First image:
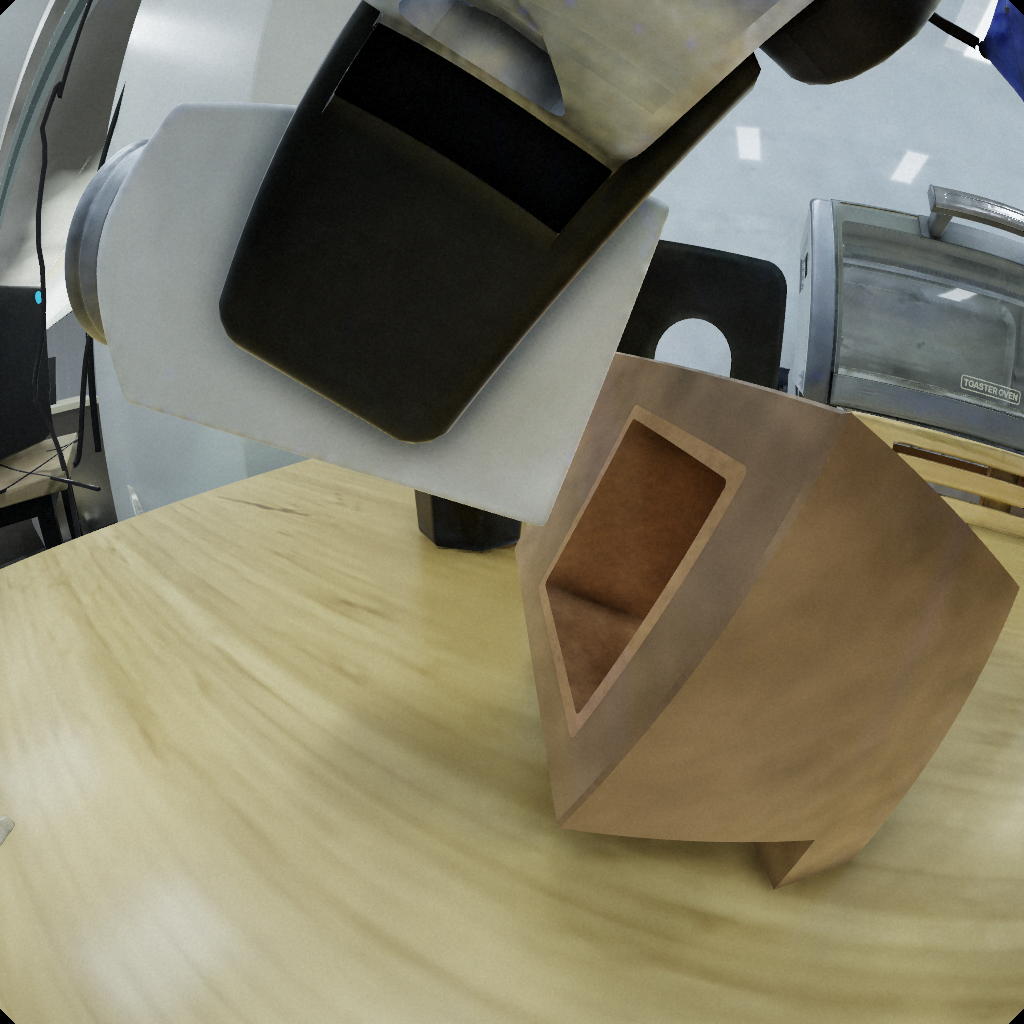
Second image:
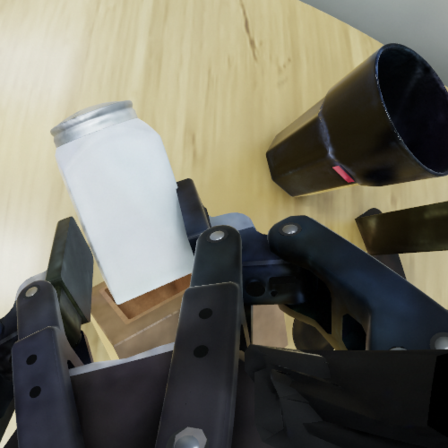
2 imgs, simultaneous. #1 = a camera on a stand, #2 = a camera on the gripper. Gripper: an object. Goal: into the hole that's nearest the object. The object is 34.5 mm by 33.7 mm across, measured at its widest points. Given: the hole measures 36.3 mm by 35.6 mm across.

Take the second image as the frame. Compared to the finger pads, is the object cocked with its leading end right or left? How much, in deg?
0°
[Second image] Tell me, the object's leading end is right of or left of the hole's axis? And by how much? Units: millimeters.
1.9 mm right
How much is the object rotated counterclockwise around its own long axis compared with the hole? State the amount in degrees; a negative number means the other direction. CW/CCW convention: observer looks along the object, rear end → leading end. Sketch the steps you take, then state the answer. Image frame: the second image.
Across its leading end, its midline runs from (109, 291) to (188, 257)
Matched to the hole, that would run from (110, 292) to (186, 256)
So it's rolled about 7° clockwise
So: -7
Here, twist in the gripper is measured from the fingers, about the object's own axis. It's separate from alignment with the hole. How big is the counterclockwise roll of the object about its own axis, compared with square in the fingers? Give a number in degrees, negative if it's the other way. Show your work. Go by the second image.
Across its leading end, its midline runs from (109, 291) to (188, 257)
Square in the fingers, that would run from (109, 286) to (191, 261)
So it's rolled about 18° counterclockwise
So: 18
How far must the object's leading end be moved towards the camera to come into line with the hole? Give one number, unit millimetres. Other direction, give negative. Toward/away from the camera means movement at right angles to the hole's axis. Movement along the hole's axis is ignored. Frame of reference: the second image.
-23.8
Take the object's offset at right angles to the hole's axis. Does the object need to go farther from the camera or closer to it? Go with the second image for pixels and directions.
Farther from the camera, by 23.8 mm.
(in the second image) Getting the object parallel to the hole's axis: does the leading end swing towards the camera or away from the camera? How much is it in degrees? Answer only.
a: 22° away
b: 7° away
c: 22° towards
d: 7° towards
b
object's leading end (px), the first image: (583, 348)
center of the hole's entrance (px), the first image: (612, 547)
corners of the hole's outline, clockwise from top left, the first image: (633, 418), (728, 480), (576, 716), (544, 583)
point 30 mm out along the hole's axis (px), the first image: (422, 468)
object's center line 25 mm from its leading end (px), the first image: (388, 287)
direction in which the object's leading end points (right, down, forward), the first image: [0.95, 0.29, 0.14]
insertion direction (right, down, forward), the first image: [0.90, 0.37, 0.20]
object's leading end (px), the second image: (149, 273)
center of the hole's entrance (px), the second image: (149, 285)
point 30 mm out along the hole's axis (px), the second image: (127, 229)
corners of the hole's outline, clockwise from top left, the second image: (103, 289), (165, 257), (200, 280), (129, 319)
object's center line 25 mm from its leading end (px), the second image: (127, 215)
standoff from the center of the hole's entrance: 18.1 mm
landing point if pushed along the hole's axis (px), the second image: (163, 309)
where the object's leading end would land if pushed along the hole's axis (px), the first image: (701, 411)
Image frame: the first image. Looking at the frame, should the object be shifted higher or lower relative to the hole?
Lower
